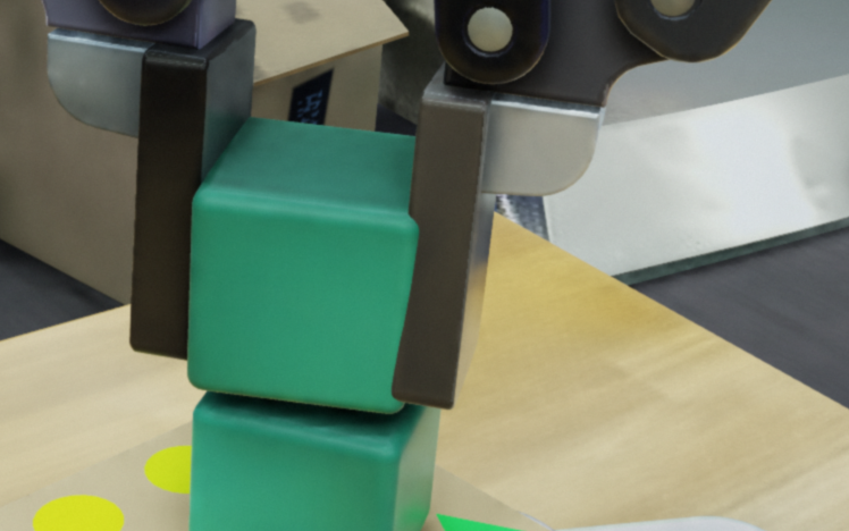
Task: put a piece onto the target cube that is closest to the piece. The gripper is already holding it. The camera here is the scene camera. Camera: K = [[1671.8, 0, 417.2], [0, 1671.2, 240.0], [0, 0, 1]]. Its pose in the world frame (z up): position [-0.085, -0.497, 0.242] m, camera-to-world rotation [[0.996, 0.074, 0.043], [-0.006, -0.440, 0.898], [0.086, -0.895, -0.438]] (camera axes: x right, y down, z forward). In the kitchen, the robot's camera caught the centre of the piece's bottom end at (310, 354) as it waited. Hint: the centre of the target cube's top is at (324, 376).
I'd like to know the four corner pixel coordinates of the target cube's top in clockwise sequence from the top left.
(261, 310), (448, 349), (396, 451), (189, 406)
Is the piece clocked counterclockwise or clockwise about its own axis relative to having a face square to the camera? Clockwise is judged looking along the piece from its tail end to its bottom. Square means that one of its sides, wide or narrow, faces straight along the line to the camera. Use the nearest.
Clockwise
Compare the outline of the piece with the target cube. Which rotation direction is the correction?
Clockwise
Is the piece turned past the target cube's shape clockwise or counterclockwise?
counterclockwise
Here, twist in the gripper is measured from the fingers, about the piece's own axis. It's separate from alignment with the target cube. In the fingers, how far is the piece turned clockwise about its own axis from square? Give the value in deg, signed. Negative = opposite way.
-5.2
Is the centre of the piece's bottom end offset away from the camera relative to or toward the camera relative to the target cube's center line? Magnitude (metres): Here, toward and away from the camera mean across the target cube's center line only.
Away, 0.0002 m
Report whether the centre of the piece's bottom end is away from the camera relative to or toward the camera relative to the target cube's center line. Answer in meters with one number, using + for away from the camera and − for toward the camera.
0.0002
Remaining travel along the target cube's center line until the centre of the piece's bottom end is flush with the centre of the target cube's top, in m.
0.0029 m
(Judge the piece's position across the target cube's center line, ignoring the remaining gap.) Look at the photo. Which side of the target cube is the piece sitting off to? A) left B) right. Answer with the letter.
A
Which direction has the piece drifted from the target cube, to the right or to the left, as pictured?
It has drifted to the left.
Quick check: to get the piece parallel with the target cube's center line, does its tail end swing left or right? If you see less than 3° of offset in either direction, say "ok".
ok
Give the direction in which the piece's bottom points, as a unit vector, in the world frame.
[0.00, -0.01, -1.00]
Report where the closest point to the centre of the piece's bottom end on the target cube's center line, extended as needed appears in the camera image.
(326, 356)
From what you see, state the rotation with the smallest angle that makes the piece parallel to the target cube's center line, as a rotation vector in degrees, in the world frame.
[0, 0, 0]
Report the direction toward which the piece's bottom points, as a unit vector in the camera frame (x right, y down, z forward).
[-0.09, 0.90, 0.43]
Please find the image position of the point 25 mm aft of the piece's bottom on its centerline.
(322, 166)
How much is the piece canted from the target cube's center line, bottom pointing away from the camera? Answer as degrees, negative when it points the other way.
-0.4
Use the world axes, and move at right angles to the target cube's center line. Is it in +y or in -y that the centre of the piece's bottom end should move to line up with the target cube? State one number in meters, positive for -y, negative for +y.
0.0001
